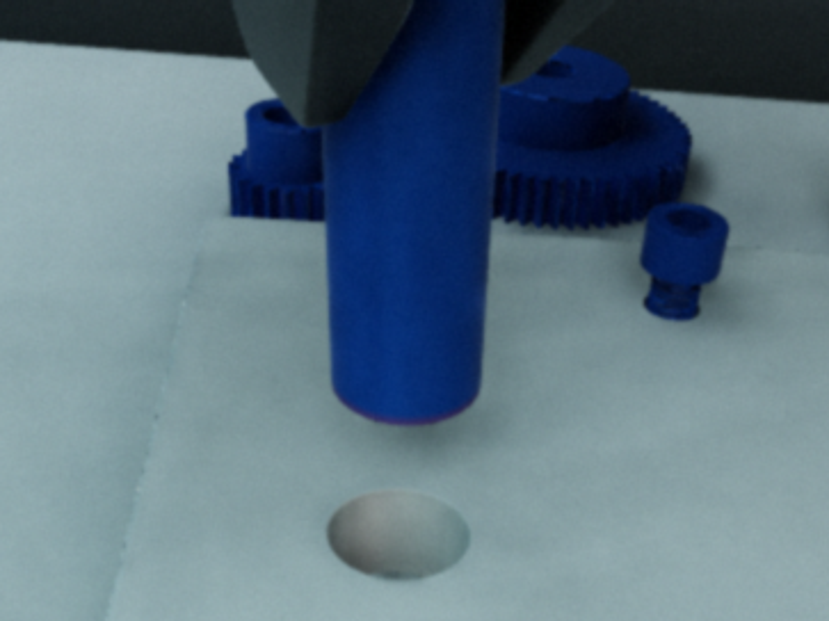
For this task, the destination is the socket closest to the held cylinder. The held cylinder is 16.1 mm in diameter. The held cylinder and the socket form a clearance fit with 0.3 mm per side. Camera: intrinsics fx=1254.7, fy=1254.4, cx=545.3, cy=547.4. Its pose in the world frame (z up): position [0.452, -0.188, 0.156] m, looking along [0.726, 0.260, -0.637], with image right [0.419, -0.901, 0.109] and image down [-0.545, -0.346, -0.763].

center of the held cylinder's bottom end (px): [406, 383]
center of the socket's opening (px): [399, 531]
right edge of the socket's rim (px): [470, 535]
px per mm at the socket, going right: 8.4
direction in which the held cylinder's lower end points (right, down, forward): [-0.09, 0.73, 0.68]
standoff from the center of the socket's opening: 21.2 mm
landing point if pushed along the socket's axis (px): [399, 534]
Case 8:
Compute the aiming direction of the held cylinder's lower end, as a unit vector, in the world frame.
[0.06, 0.00, -1.00]
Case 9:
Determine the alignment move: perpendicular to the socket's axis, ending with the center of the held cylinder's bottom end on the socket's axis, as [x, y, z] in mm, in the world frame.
[0.3, 0.2, 0.0]
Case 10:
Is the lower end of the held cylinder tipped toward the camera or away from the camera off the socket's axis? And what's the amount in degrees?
away, 3 deg
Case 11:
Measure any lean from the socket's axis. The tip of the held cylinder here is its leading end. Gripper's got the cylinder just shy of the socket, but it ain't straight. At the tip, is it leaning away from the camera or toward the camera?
Away
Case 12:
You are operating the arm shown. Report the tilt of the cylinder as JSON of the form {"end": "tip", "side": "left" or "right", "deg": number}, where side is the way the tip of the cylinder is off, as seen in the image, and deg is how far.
{"end": "tip", "side": "right", "deg": 2}
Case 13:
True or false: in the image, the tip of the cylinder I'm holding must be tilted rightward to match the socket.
False
